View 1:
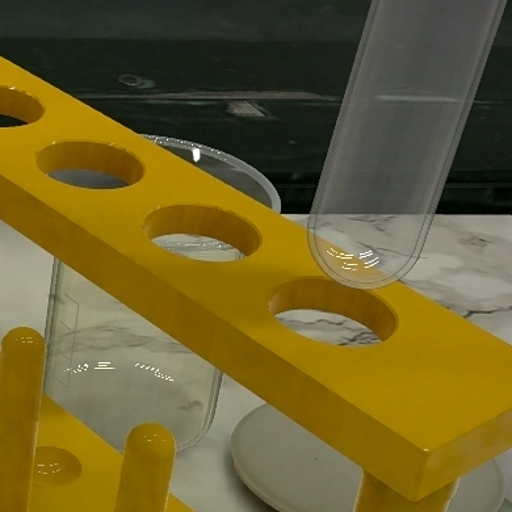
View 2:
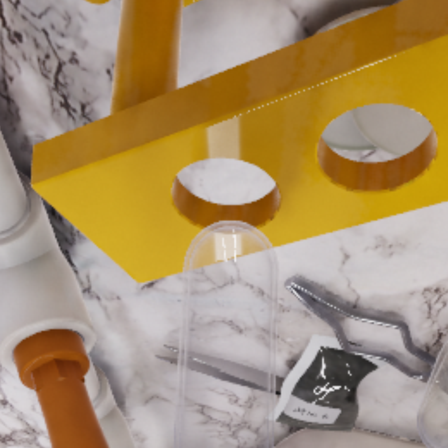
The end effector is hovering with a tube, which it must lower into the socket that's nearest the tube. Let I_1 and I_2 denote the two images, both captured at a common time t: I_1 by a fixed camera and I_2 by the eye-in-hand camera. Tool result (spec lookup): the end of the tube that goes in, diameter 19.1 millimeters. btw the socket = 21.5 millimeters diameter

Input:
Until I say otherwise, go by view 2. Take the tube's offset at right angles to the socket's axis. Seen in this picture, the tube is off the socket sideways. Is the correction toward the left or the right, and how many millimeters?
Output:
Toward the left, 1.9 mm
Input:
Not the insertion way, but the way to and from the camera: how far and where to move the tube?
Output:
2.9 mm closer to the camera
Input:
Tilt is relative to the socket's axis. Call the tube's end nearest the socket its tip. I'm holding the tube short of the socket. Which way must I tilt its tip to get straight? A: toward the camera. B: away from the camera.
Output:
B
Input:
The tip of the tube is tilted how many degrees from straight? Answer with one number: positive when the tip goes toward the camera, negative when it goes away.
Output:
+4°
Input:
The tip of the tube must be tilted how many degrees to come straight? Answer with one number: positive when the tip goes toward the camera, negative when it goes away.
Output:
-4°
